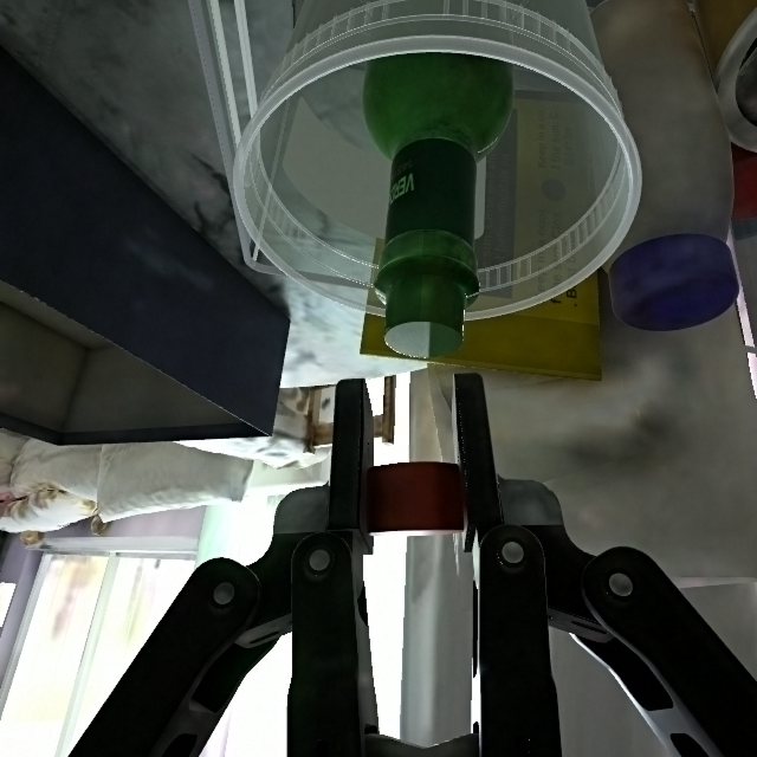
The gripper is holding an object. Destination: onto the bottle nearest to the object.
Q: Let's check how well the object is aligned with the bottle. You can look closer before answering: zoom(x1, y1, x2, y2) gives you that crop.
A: zoom(250, 230, 630, 610)
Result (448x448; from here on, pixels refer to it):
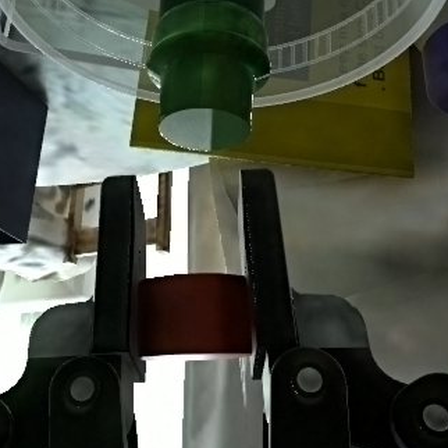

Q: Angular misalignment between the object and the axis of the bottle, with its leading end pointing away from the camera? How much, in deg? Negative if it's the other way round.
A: -5

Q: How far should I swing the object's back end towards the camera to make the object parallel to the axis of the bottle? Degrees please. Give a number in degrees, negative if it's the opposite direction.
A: 5

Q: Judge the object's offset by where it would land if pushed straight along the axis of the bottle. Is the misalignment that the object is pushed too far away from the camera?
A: Yes

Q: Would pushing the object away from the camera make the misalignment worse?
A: Yes

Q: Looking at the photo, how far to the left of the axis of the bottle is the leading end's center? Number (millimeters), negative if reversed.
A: 0.6

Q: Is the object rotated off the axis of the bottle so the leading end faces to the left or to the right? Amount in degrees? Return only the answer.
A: Left, 7°

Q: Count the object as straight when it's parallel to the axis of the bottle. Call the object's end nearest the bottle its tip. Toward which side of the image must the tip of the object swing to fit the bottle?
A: Right

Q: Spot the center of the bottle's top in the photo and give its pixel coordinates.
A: [204, 131]

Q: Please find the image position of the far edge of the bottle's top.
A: [203, 151]

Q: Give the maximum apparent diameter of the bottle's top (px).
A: 93 px

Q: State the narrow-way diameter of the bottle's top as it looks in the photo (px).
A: 43 px

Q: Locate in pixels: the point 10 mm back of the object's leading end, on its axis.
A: [194, 334]

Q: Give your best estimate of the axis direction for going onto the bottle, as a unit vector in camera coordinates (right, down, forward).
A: [0.09, -0.92, 0.39]

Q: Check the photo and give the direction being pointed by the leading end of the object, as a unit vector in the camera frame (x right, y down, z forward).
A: [-0.03, -0.95, 0.32]

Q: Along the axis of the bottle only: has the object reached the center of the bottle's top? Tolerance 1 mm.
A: No

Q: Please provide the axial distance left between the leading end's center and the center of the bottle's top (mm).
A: 33.2 mm

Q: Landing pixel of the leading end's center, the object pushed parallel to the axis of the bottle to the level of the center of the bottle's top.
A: [201, 134]
